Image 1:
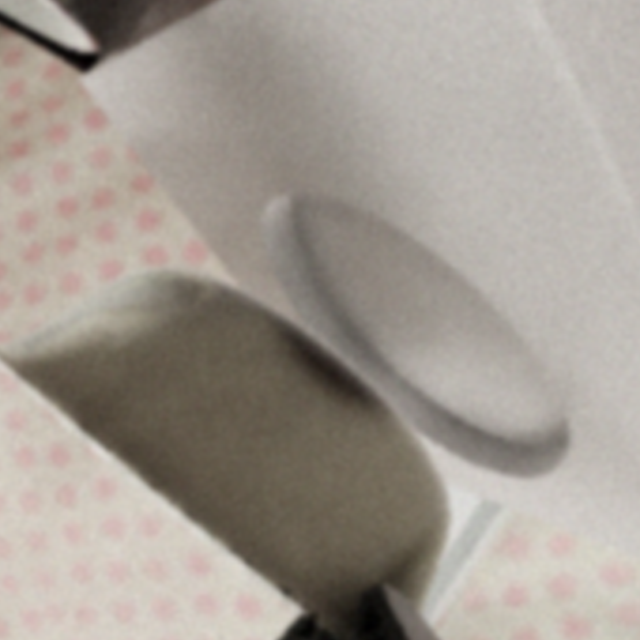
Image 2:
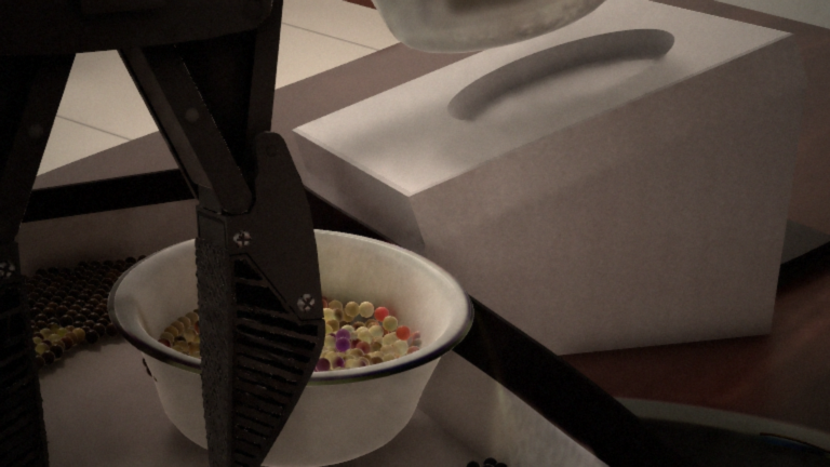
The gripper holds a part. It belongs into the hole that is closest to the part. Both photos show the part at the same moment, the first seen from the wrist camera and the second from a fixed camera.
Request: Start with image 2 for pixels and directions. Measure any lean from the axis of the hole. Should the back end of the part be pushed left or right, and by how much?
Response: Left, 4°
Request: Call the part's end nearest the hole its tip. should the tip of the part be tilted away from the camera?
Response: yes
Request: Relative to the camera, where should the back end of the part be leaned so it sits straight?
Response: Toward the camera
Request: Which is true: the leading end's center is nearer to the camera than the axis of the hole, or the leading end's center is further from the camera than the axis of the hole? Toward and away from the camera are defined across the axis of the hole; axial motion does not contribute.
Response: Nearer
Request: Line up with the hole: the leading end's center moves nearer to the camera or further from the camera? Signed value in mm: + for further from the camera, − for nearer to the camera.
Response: 4
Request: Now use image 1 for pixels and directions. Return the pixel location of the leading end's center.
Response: [313, 374]
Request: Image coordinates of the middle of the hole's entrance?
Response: [405, 346]
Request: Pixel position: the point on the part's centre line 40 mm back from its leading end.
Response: [191, 524]
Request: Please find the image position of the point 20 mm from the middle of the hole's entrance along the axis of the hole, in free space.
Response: [348, 410]
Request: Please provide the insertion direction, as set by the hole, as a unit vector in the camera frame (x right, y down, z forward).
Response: [0.65, -0.70, 0.29]
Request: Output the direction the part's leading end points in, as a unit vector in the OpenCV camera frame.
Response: [0.61, -0.75, 0.26]
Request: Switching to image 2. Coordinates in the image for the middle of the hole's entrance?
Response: [559, 73]
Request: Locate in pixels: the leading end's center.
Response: [511, 32]
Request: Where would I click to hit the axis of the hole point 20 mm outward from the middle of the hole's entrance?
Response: [542, 22]
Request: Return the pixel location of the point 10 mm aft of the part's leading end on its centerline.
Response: [504, 5]
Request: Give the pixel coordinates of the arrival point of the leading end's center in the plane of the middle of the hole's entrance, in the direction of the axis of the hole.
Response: [528, 85]
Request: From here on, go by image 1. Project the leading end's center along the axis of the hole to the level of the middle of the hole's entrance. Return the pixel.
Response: [378, 306]
